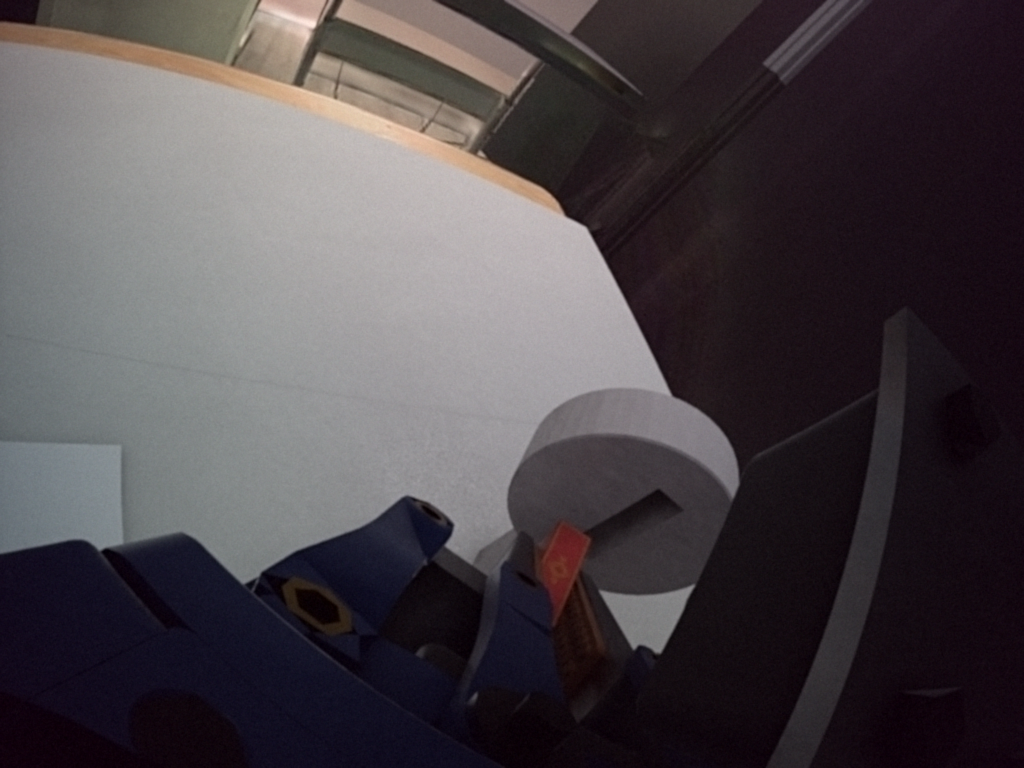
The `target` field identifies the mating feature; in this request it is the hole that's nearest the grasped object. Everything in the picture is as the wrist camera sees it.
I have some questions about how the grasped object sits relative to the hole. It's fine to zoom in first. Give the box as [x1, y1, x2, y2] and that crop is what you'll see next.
[430, 310, 770, 650]
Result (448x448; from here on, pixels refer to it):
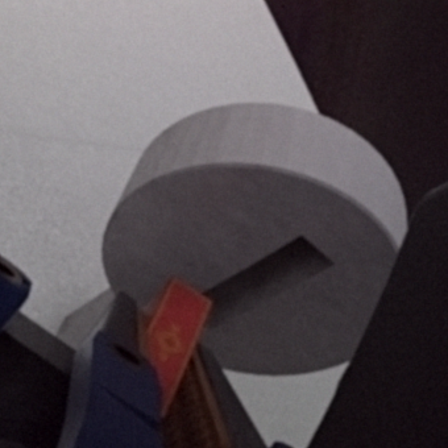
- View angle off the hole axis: 49°
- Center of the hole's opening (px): [249, 288]
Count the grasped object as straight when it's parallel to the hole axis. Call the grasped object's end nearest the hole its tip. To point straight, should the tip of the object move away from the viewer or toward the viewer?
toward
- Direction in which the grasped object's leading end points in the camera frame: [0.38, -0.43, 0.82]
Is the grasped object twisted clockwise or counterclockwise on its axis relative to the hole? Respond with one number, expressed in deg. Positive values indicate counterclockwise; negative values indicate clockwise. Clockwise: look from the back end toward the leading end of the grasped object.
12
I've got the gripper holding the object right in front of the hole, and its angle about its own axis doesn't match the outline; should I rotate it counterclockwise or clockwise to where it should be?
Rotate it 12° clockwise.
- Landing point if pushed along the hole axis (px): [166, 283]
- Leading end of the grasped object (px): [146, 335]
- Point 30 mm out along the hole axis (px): [222, 391]
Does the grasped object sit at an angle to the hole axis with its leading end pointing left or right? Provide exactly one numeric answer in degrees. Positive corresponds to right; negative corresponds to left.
4
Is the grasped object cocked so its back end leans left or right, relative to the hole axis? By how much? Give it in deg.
Left, 4°
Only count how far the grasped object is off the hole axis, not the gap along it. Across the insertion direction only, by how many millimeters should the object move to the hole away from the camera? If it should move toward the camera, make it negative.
-7 mm
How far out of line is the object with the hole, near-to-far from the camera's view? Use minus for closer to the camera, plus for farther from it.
+7 mm
